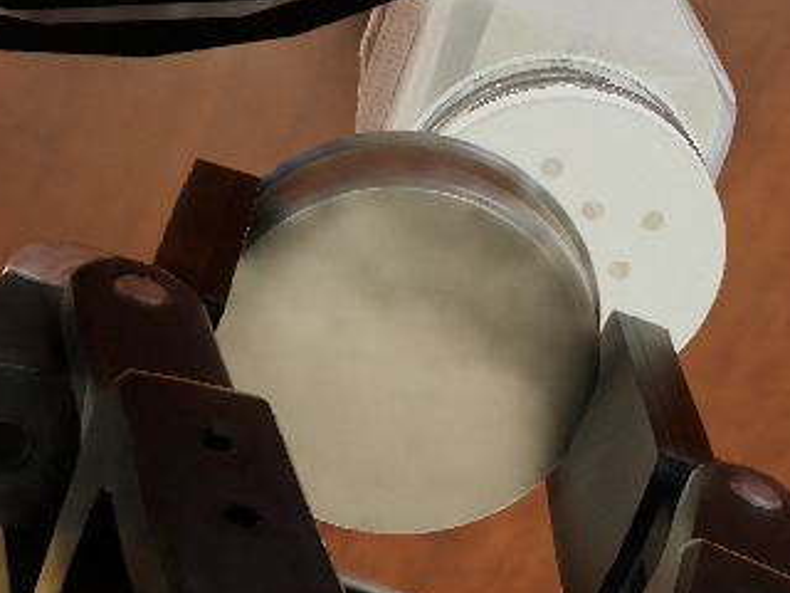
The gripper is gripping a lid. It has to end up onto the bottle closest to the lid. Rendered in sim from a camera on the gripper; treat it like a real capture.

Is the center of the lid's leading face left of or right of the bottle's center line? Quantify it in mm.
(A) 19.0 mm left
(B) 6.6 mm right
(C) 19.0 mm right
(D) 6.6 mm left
A
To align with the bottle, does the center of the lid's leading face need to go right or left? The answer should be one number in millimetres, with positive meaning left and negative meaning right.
-19.0
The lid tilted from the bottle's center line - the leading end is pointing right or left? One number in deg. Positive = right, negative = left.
1
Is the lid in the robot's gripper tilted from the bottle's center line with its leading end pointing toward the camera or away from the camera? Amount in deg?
Away, 1°
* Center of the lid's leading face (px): (399, 317)
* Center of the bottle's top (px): (560, 260)
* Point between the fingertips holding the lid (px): (400, 317)
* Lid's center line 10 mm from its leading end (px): (398, 359)
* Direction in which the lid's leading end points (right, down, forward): [-0.02, -0.47, 0.88]
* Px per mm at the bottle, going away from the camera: 7.7
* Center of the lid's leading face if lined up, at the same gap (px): (570, 308)
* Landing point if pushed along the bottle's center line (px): (398, 268)
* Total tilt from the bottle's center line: 1°
